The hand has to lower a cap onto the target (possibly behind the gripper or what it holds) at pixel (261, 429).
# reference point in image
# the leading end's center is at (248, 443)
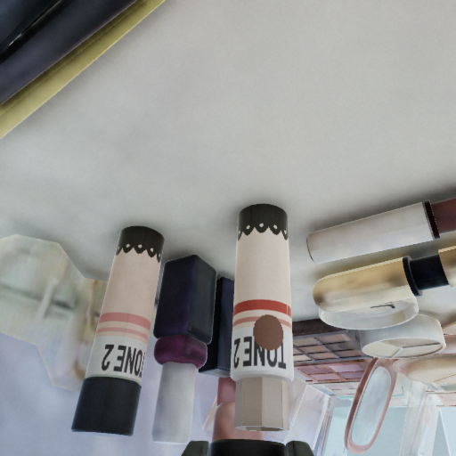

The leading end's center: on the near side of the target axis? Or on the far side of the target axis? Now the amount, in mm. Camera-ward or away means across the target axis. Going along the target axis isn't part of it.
Hard to tell from this view: probably between 10.0 mm to the near side and 3.0 mm to the far side. A closer look or another angle would help.
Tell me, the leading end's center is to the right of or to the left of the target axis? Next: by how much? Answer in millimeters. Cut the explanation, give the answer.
Left, 3.5 mm
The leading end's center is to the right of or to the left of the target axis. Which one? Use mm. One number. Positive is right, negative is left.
-3.5
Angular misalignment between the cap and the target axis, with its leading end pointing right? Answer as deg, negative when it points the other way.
-1
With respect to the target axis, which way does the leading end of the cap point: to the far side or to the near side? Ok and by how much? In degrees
Far side, 2°
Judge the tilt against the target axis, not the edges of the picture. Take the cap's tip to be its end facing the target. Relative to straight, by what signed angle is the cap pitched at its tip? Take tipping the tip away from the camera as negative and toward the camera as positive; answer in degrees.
-2°
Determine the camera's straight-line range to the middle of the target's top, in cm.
12.0 cm
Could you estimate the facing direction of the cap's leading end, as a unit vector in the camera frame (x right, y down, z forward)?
[0.04, -0.82, 0.57]
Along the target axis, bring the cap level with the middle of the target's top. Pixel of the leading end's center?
(248, 425)
